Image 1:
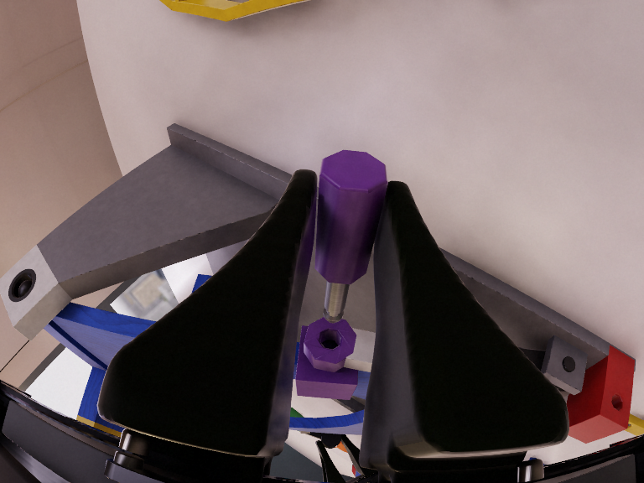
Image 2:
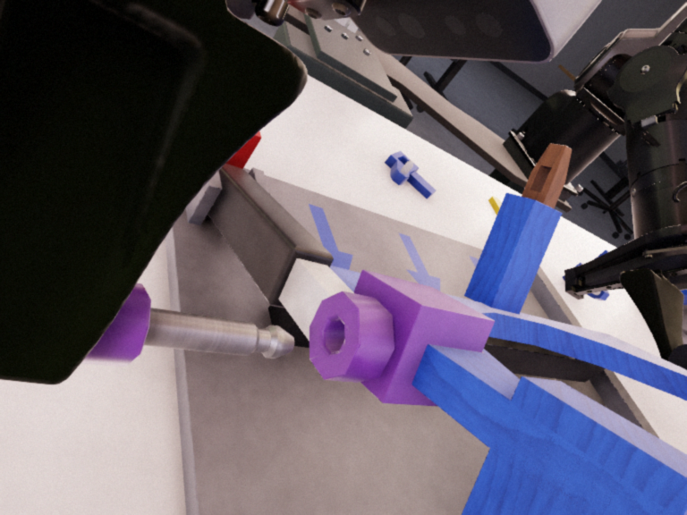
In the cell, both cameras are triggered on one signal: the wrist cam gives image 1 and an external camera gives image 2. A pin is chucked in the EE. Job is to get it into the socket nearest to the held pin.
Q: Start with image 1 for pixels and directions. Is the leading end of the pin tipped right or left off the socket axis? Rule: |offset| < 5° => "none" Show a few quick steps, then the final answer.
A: Leading end at (332, 318)
50 mm back along its center line: (344, 238)
If it were straight, that would be at (342, 235)
The difference has a component of 2.2 px right
At about 3.45 px/mm, that's 2.2 / 3.45 = 0.6 mm
Its back end leans asin(0.6 / 50) = 1° that way, so its leading end points left
Final answer: none
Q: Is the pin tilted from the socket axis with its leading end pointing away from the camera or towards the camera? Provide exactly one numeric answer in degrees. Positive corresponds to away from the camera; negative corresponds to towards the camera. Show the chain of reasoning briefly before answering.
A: Leading end at (332, 318)
50 mm back along its center line: (344, 238)
If it were straight, that would be at (342, 235)
The difference has a component of 2.3 px towards the camera
At about 2.52 px/mm, that's 2.3 / 2.52 = 0.9 mm
Its back end leans asin(0.9 / 50) = 1° that way, so its leading end points away from the camera
Final answer: 1
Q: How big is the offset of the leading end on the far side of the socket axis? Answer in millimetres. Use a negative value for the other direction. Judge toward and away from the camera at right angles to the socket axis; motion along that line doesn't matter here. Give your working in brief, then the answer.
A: Image 1: leading end at (332, 318), socket at (330, 339)
Image 2: leading end at (290, 344), socket at (333, 334)
Let g be the gap along the axis, d the offset away from image 1's camera, and s the offset to the right in image 1
s ≈ -0.4 mm
In image 1 it looks 8.4 mm out along the axis: 0.43 g + 0.9 d = 8.4
In image 2 it looks 10.2 mm out along the axis: 0.81 g + 0.24 d + 0.54 s = 10.2
Solving: g = 11.8 mm, d = 3.7 mm
Final answer: 3.7
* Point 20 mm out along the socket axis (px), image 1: (333, 317)
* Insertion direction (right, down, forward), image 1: [-0.03, 0.67, 0.74]
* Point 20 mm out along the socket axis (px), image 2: (266, 327)
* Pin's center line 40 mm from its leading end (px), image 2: (125, 323)
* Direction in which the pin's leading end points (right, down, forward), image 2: [0.79, 0.20, 0.58]
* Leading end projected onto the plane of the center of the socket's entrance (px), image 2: (328, 347)
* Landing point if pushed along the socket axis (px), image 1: (330, 331)
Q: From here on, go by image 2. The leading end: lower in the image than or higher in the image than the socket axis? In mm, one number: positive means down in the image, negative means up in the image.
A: 3.5
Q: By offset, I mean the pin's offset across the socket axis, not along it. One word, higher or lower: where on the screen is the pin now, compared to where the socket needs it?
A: lower
